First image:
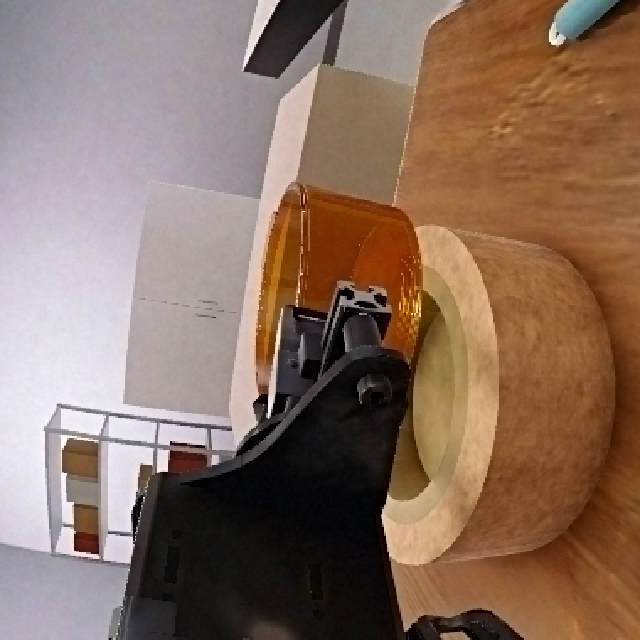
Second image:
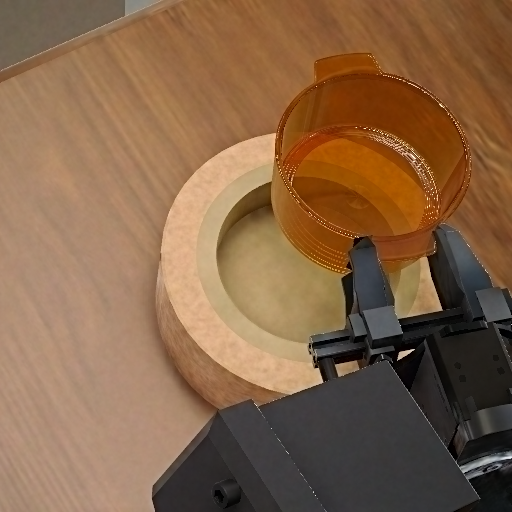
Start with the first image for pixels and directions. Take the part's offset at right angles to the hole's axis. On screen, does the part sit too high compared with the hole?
Yes
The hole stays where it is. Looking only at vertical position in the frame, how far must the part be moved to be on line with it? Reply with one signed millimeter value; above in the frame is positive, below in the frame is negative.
-32 mm
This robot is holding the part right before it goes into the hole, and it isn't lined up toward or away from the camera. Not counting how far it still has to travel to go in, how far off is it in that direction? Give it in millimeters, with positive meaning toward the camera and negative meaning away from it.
-1 mm
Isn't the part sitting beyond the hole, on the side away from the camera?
Yes
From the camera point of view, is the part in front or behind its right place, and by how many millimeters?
Behind, 1 mm
